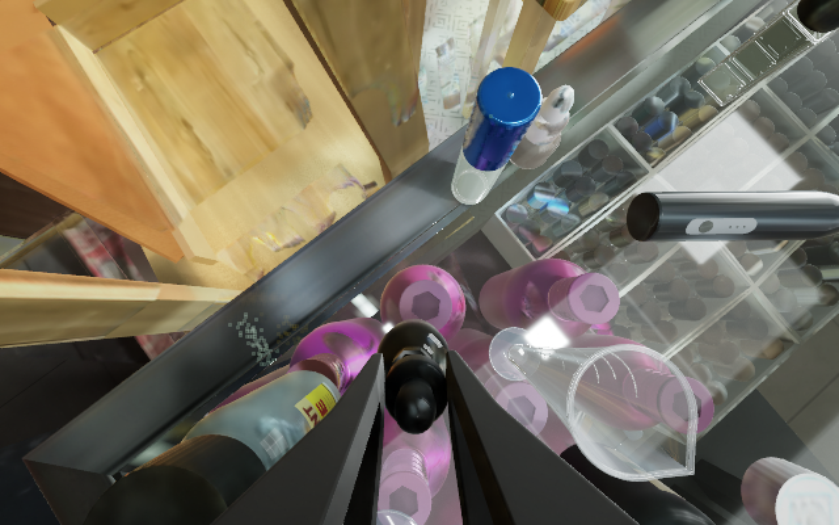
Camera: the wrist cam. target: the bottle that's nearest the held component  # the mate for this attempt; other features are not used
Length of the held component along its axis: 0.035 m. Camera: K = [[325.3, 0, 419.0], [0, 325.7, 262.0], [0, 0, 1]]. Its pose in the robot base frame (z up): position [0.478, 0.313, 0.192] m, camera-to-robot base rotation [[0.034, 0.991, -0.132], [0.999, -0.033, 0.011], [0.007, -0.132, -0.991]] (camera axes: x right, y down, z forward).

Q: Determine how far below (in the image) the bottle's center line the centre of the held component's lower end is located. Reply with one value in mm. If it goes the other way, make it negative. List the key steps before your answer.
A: Leading end at (416, 384), bottle at (412, 371)
Gap along the axis ≈ 8.1 mm
Pushed straight on, it lands at (416, 379)
Its miss has a component of 8.4 px toward the bottom of the picture
Scale that way ≈ 2.65 px/mm
Offset = 8.4 / 2.65 = 3.2 mm
=> +3.2

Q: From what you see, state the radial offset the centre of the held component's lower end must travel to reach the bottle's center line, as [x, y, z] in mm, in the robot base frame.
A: [-3.2, -1.4, 0.0]

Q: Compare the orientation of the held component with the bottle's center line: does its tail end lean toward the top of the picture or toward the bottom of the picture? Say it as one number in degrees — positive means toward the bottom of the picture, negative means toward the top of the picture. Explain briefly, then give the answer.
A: Leading end at (416, 384)
30 mm back along its center line: (415, 411)
If it were straight, that would be at (415, 410)
The difference has a component of 0.8 px toward the bottom of the picture
At about 3.83 px/mm, that's 0.8 / 3.83 = 0.2 mm
Its tail end leans asin(0.2 / 30) = 0° that way
=> 0

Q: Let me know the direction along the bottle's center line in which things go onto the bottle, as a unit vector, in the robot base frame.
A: [0.00, 0.00, -1.00]

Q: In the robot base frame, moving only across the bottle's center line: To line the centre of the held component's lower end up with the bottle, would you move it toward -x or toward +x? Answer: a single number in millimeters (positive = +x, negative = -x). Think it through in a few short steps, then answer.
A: Move to the right ≈ -1.5 mm, along [0.03, 1.00, 0.00]
Move toward the bottom of the picture ≈ -3.2 mm, along [1.00, -0.03, 0.00]
x: -1.5 × 0.03 + -3.2 × 1.0 = -3.2 mm
=> -3.2
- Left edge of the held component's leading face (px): (386, 384)
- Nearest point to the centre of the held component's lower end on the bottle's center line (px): (412, 375)
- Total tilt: 0 degrees
